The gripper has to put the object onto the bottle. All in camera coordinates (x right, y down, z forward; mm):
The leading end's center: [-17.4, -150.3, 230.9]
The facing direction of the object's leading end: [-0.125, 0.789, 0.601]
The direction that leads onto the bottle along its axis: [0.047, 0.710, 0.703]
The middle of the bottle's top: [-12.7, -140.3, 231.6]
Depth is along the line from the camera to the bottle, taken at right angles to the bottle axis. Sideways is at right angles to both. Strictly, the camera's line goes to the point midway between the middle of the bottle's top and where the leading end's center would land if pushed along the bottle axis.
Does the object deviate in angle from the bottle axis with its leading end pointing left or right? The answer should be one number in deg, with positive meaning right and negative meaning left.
-10.3
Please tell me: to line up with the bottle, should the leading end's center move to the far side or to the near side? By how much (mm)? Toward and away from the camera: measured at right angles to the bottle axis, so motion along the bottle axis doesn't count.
6.8 mm to the near side
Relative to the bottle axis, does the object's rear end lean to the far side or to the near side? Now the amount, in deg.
6.8° to the far side
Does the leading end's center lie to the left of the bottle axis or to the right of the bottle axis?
Left
